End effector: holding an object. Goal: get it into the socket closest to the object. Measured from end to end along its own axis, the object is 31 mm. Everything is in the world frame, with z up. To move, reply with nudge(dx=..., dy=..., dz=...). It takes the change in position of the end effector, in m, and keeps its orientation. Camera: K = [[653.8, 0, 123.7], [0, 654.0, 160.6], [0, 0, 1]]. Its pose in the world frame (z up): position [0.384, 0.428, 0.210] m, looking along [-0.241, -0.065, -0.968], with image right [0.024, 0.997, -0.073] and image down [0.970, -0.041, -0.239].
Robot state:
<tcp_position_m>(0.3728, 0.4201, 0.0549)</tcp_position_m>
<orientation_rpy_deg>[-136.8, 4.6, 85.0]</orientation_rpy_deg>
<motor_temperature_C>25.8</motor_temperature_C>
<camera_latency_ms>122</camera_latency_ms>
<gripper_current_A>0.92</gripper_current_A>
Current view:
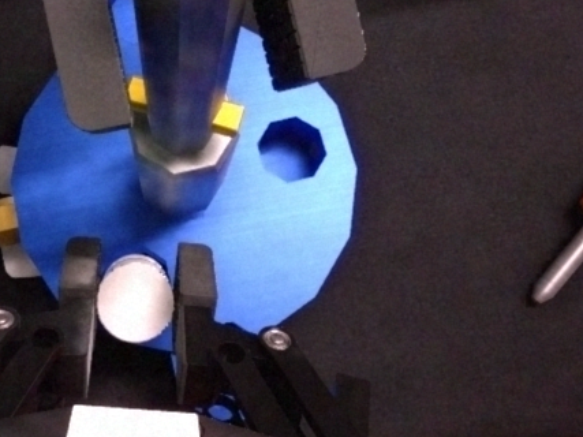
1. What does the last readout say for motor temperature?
25.8 C

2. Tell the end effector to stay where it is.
nudge(dx=0.0000, dy=0.0000, dz=0.0000)

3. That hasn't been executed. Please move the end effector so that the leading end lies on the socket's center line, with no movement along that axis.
nudge(dx=-0.0018, dy=0.0002, dz=0.0000)
